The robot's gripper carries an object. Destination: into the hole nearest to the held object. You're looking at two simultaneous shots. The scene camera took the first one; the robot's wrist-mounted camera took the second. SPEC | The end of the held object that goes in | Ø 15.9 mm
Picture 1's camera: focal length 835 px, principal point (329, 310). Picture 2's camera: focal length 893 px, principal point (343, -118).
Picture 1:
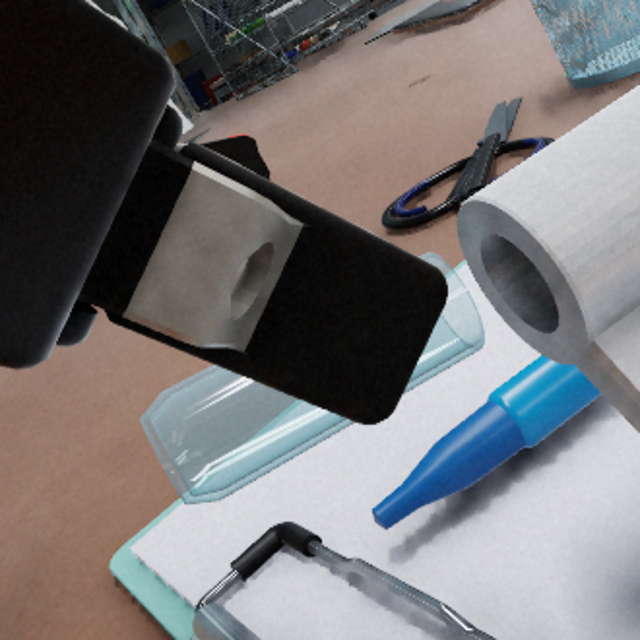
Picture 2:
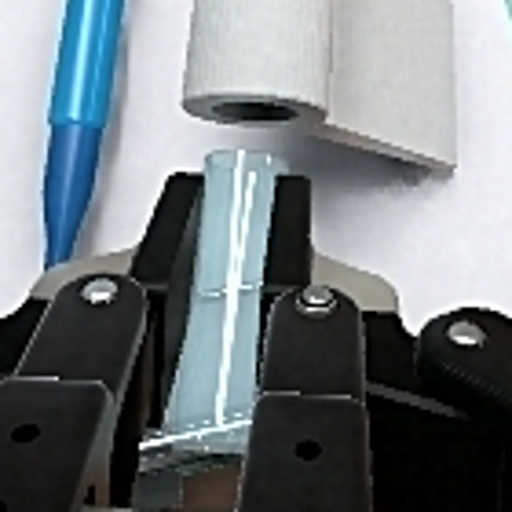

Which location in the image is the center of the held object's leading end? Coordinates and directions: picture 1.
(452, 301)
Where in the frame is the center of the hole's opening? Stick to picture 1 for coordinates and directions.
(518, 284)
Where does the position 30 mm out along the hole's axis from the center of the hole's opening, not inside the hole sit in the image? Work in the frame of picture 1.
(348, 402)
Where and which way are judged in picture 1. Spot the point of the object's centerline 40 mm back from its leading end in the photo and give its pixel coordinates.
(197, 442)
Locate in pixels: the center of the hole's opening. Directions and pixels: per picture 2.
(254, 112)
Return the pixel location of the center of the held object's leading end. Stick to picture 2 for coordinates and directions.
(247, 161)
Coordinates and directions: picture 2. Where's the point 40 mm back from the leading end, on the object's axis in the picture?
(218, 414)
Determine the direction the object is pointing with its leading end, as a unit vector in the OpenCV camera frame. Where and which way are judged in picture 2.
[0.06, -0.84, 0.54]
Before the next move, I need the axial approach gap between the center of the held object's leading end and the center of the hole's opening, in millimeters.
9.9 mm
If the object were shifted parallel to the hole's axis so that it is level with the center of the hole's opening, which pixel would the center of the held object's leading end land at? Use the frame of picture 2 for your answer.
(251, 108)
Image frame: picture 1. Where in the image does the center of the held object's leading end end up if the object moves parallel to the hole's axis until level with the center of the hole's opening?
(506, 264)
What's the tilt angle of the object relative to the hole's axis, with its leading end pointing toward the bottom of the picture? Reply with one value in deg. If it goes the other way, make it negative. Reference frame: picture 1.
5.3
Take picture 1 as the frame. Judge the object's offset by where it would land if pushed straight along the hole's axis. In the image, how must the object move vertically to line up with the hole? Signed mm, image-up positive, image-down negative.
-3.3 mm
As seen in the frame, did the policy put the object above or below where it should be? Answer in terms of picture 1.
Above
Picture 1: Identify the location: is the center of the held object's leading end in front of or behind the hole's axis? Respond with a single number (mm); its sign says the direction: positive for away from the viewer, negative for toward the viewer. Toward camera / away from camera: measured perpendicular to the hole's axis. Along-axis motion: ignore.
-0.9
